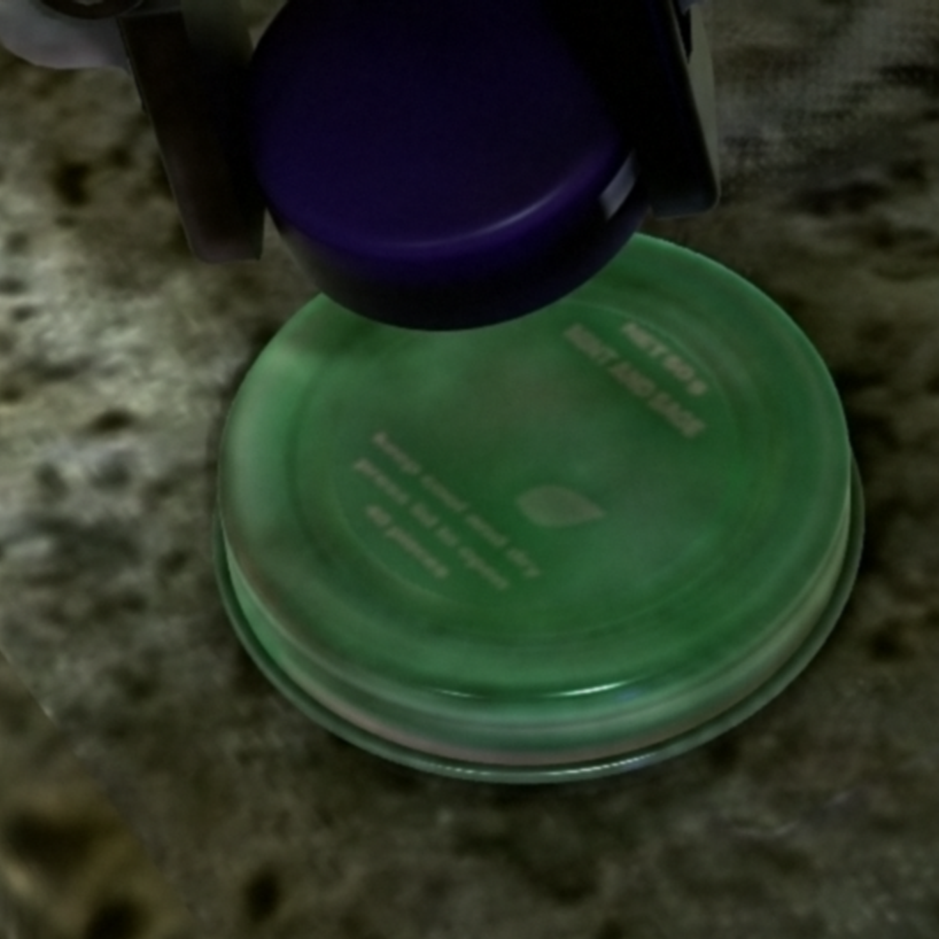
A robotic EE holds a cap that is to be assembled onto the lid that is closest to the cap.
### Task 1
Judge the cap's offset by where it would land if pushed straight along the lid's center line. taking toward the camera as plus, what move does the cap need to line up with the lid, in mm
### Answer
-10.1 mm
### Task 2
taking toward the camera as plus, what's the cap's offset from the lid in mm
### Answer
+10.1 mm
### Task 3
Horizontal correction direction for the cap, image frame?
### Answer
right
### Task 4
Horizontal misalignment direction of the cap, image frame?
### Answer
left
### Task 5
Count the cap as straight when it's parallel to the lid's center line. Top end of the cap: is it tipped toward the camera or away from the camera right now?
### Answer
toward
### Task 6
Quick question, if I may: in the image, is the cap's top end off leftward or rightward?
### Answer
It is off 9.9° leftward.
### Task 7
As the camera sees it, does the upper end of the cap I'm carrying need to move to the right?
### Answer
Yes
